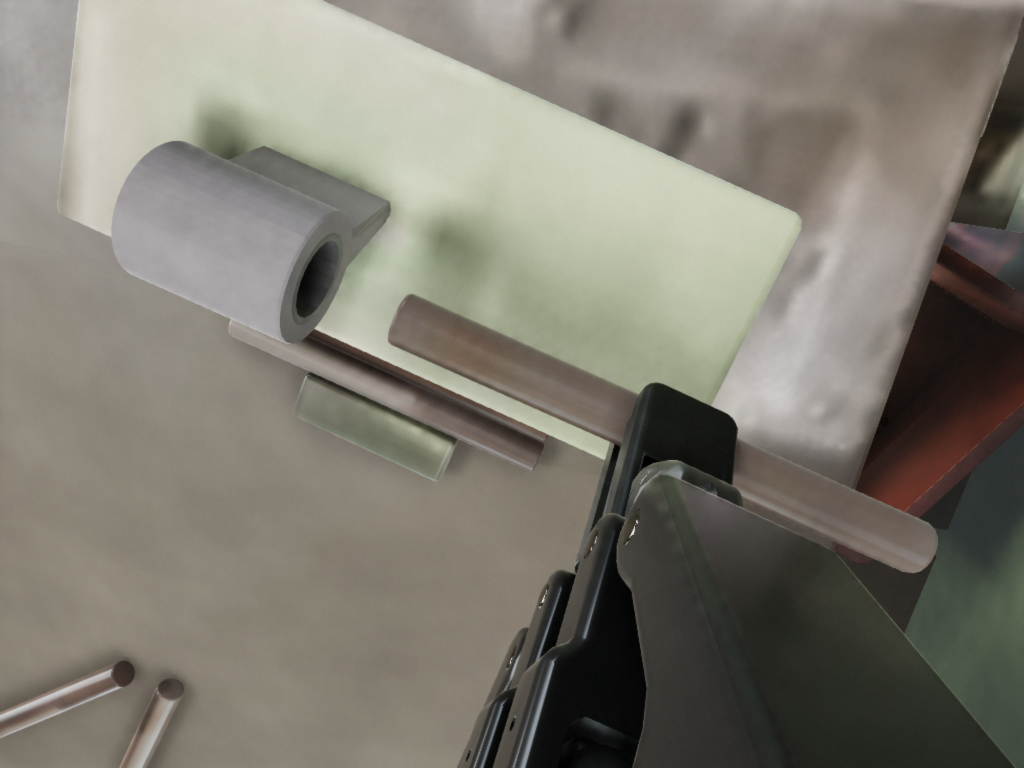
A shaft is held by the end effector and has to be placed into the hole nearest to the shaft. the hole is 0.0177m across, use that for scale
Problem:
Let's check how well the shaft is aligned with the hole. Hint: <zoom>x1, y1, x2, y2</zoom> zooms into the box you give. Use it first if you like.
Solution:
<zoom>230, 130, 580, 480</zoom>
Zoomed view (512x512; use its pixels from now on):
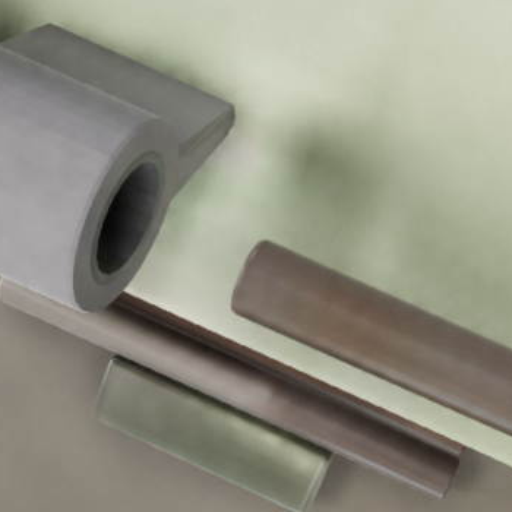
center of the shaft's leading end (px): [245, 274]
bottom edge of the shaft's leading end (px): [229, 311]
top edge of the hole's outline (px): [153, 162]
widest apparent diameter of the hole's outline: 121 px
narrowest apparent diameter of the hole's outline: 43 px
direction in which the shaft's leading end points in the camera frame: [-0.91, -0.41, -0.02]
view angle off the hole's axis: 71°
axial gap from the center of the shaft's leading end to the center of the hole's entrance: 18 mm
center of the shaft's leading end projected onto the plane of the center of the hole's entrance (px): [132, 223]
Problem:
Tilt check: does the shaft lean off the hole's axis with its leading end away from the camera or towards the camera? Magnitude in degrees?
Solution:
1° towards
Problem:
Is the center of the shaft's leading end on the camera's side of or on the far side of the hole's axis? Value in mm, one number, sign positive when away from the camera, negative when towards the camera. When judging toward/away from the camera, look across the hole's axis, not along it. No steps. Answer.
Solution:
2
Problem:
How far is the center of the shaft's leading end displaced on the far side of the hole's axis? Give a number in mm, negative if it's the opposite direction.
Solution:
2
